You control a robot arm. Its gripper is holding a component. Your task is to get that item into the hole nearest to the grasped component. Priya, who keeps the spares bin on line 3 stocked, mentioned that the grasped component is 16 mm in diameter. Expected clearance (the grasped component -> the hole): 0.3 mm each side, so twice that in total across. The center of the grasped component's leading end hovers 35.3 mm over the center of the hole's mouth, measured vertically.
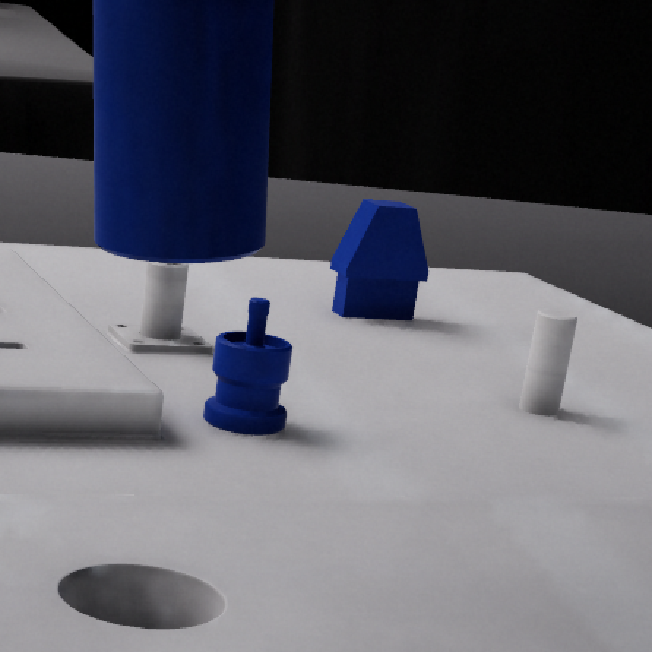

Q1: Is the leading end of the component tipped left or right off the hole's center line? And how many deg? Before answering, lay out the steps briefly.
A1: Leading end at (179, 245)
20 mm back along its center line: (183, 21)
If it were straight, that would be at (204, 22)
The difference has a component of 21.1 px left
At about 11.21 px/mm, that's 21.1 / 11.21 = 1.9 mm
Its back end leans asin(1.9 / 20) = 5° that way, so its leading end points right
=> Right, 5°
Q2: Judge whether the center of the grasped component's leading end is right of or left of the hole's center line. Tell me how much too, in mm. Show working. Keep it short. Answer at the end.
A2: Leading end at (179, 245), hole at (142, 594)
Gap along the axis ≈ 35.3 mm
Pushed straight in, it lands at (141, 592)
Its miss has a component of 1.5 px left
Scale that way ≈ 9.87 px/mm
Offset = 1.5 / 9.87 = 0.2 mm
=> Left, 0.2 mm
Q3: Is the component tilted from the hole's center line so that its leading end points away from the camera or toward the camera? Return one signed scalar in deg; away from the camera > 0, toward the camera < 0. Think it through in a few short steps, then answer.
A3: If it were straight, the component would be seen about 80° from end-on
It's seen about 78° from end-on
Its back end leans 80 - 78 = 2° toward the camera, so its leading end points away from the camera
=> 2
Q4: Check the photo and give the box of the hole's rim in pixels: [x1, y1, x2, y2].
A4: [60, 563, 224, 627]
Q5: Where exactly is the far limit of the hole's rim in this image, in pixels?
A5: (145, 564)
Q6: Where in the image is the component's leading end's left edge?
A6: (94, 243)
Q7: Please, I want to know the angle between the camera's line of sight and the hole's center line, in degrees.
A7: 68°
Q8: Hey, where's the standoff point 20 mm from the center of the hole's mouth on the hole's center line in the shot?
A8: (163, 403)
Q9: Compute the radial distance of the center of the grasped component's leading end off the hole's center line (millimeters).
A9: 0.4 mm
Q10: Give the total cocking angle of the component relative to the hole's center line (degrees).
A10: 6°
